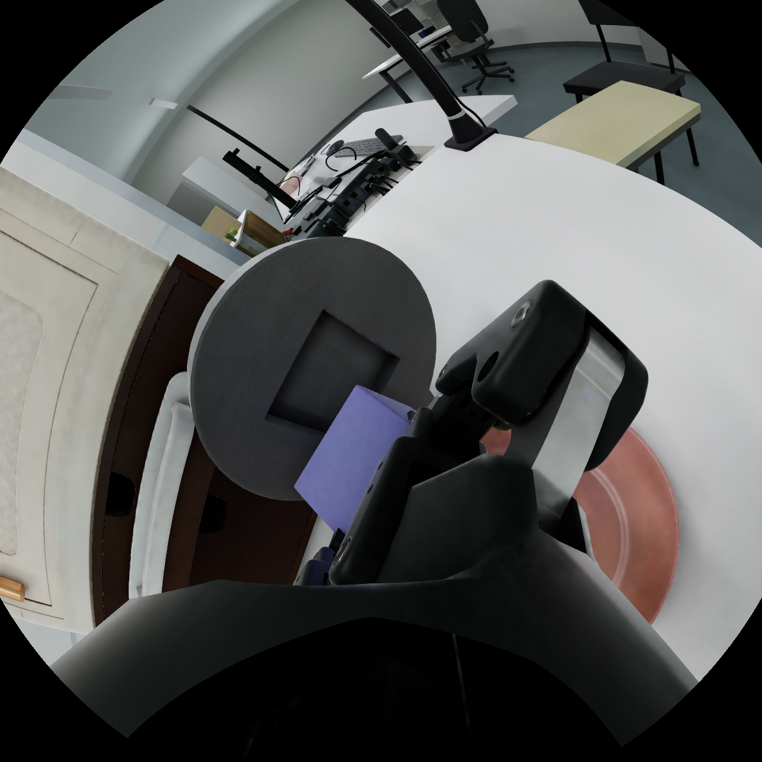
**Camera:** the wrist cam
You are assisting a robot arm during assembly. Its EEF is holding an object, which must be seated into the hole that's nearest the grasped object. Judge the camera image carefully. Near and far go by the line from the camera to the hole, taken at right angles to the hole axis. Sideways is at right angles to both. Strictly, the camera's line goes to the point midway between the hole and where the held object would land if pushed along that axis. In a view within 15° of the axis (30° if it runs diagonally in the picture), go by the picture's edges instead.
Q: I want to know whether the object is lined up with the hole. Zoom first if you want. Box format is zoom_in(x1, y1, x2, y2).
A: zoom_in(160, 180, 530, 550)
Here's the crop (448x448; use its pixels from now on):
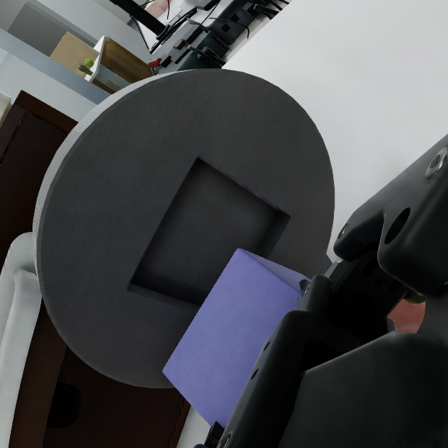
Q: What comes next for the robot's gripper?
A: Tilt the object's tail end 14.0 deg closer to the camera, pivoting on its leading end. Move the object 18 mm up in the image and 22 mm closer to the camera. Then guide it straight in.
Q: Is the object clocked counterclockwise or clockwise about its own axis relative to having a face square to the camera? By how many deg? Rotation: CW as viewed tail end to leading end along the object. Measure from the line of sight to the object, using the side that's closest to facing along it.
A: Counterclockwise, 17.9 deg
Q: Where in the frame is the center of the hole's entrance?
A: [216, 249]
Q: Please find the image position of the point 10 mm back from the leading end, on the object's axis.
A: [254, 331]
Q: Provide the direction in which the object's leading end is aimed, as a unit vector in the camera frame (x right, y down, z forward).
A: [-0.70, -0.48, 0.52]
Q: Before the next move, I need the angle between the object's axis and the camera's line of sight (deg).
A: 62.1 deg
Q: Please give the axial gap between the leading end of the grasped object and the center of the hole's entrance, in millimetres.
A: 15 mm
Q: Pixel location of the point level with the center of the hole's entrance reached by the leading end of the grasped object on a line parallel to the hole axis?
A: [220, 302]
